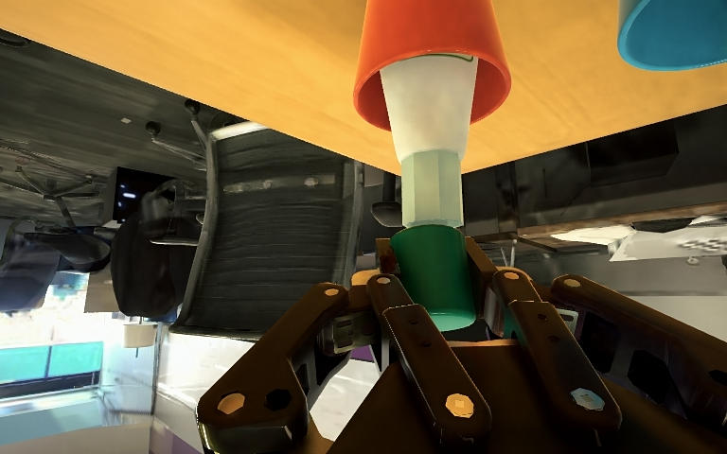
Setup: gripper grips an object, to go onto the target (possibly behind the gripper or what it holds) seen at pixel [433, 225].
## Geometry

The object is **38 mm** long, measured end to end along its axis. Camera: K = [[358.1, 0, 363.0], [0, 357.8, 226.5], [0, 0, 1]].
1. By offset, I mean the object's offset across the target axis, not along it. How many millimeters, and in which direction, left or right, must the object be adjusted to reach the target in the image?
3.5 mm, right
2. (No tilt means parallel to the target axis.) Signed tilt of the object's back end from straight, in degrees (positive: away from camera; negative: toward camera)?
-17°
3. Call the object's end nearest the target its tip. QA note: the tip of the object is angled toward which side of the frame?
Left
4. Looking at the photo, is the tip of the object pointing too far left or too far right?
It's pointing too far left.
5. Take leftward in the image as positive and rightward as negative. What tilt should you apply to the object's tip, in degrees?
-4°
